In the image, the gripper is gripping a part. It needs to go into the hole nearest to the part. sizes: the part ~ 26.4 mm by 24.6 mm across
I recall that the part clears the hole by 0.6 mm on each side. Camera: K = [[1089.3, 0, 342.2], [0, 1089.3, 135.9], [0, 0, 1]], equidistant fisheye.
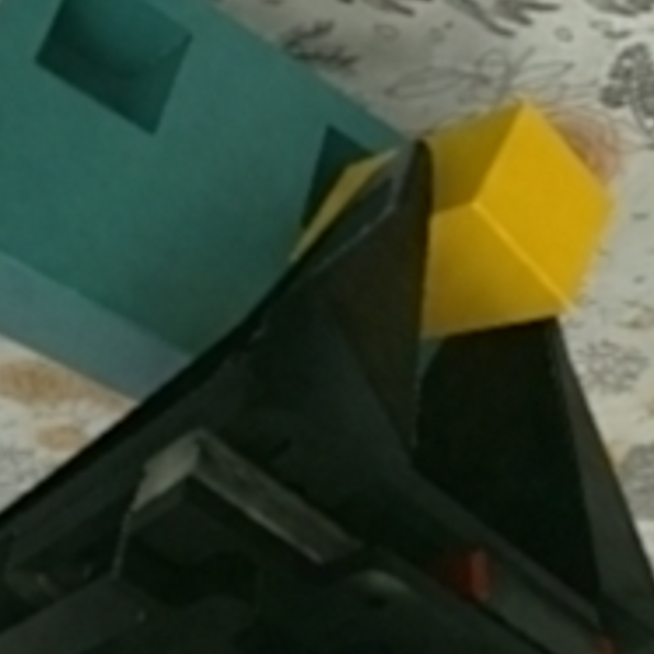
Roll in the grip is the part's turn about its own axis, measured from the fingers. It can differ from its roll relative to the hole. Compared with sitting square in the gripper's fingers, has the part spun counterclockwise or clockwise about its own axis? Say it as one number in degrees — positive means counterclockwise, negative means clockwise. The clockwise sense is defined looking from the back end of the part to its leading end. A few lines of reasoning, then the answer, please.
Across its leading end, its midline runs from (317, 212) to (406, 299)
Square in the fingers, that would run from (316, 214) to (407, 296)
So it's rolled about 3° clockwise
So: -3
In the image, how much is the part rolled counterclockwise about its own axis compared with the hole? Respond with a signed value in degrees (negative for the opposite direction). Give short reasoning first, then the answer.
Across its leading end, its midline runs from (317, 212) to (406, 299)
Matched to the hole, that would run from (311, 226) to (412, 285)
So it's rolled about 15° clockwise
So: -15
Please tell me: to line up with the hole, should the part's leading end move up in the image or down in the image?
Up
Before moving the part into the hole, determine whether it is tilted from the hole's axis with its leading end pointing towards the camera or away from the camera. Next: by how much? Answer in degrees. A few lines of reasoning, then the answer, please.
If it were straight, the part would be seen about 43° from end-on
It's seen about 39° from end-on
Its back end leans 43 - 39 = 4° towards the camera, so its leading end points away from the camera
So: Away, 4°
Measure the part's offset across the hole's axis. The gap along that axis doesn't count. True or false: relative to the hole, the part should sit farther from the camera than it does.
True
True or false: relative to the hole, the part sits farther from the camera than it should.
False
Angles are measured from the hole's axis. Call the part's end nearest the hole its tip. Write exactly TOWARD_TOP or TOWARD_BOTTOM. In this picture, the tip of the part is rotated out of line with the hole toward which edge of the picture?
TOWARD_TOP
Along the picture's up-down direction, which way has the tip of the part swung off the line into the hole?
Upward
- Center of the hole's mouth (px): (362, 203)
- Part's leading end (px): (363, 256)
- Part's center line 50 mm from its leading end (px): (551, 203)
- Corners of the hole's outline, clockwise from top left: (327, 122), (418, 183), (396, 283), (299, 225)
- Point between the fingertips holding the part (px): (421, 246)
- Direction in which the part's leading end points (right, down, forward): [-0.60, 0.25, 0.76]
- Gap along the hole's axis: 11.9 mm
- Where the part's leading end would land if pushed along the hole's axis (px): (325, 269)
